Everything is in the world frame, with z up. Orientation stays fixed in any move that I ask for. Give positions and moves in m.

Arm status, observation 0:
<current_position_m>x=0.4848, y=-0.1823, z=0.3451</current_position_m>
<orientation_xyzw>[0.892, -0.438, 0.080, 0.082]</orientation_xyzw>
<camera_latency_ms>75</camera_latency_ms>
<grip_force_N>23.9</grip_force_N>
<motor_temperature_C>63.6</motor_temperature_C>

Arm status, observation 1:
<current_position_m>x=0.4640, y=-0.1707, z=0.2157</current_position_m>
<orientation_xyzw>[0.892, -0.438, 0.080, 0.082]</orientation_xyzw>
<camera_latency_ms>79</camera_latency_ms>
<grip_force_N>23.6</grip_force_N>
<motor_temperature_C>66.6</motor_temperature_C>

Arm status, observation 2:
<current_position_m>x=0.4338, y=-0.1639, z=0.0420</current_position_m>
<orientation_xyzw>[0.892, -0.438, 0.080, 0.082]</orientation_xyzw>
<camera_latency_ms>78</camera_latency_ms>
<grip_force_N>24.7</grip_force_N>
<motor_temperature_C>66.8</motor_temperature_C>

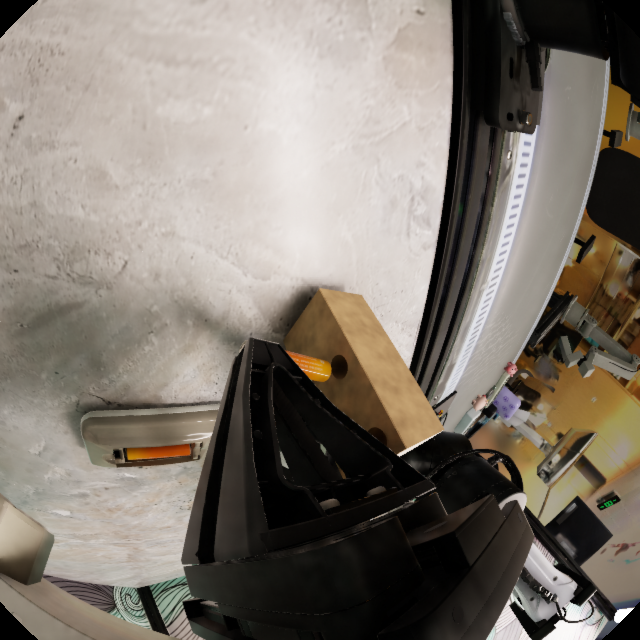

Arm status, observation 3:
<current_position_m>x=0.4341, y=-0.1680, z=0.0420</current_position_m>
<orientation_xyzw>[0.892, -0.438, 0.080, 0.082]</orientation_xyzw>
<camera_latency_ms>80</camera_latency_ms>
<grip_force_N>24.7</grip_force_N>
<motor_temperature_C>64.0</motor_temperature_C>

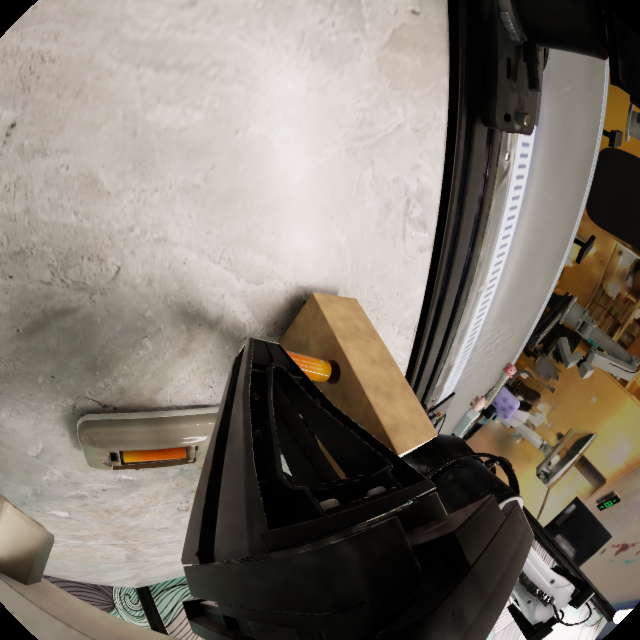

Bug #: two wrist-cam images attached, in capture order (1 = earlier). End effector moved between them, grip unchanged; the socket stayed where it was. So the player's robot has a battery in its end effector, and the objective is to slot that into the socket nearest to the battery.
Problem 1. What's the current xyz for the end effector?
x=0.4341, y=-0.1680, z=0.0420
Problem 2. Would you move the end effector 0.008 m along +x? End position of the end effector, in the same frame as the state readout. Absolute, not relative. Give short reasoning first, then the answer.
Now at x=0.4341, y=-0.1680, z=0.0420
Move by x=0.0080, y=0.0000, z=0.0000
x: 0.4341 + 0.0080 = 0.4421
y: -0.1680 + 0.0000 = -0.1680
z: 0.0420 + 0.0000 = 0.0420
=> x=0.4421, y=-0.1680, z=0.0420
